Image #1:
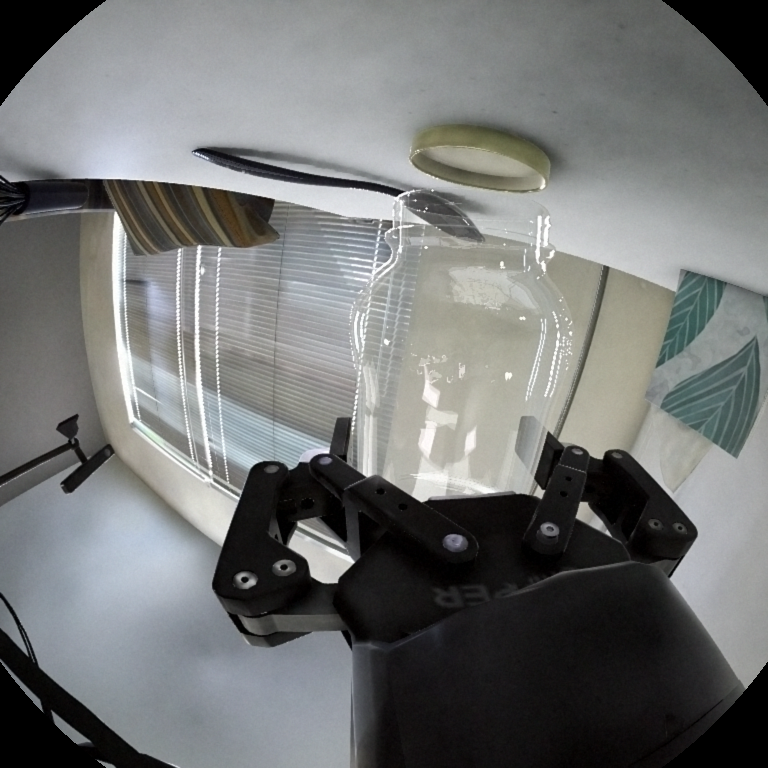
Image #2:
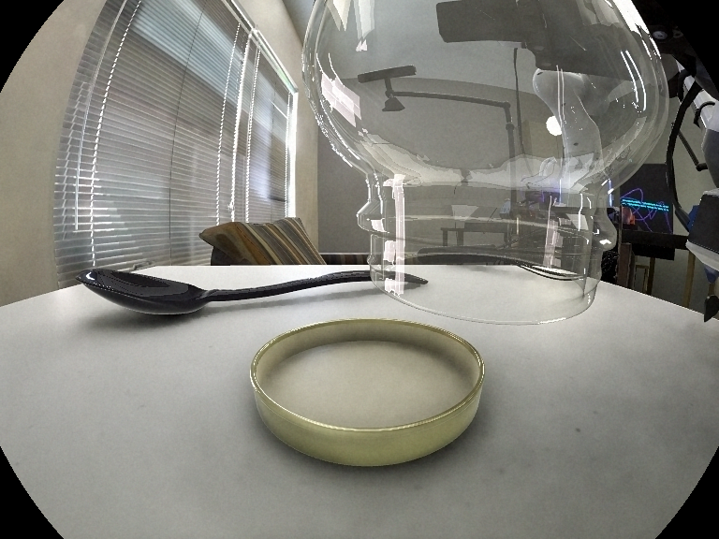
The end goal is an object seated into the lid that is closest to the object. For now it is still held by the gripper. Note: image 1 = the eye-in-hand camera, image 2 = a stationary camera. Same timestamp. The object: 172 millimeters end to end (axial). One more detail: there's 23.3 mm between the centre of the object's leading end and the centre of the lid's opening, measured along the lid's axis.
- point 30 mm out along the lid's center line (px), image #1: [469, 231]
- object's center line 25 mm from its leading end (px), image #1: [468, 269]
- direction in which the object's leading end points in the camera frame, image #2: [0.02, 0.96, 0.26]
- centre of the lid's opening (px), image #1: [478, 172]
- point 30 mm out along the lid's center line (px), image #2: [367, 248]
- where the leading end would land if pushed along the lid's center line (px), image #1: [479, 151]
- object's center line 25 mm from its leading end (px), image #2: [488, 177]
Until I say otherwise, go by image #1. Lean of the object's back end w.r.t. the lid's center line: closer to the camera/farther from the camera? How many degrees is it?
1° closer
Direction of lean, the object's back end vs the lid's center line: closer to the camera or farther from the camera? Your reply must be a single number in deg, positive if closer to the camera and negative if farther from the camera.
1
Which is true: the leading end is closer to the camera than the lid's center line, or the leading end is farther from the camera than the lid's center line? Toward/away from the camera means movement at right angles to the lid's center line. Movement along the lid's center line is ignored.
closer
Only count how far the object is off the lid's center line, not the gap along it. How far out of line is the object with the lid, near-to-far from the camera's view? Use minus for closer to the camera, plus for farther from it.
-30 mm
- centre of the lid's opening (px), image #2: [367, 354]
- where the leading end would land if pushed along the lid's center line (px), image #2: [474, 358]
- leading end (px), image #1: [472, 205]
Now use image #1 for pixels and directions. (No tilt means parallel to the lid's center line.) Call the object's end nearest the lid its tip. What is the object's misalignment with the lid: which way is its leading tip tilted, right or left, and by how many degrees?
Left, 6 degrees
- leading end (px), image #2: [483, 276]
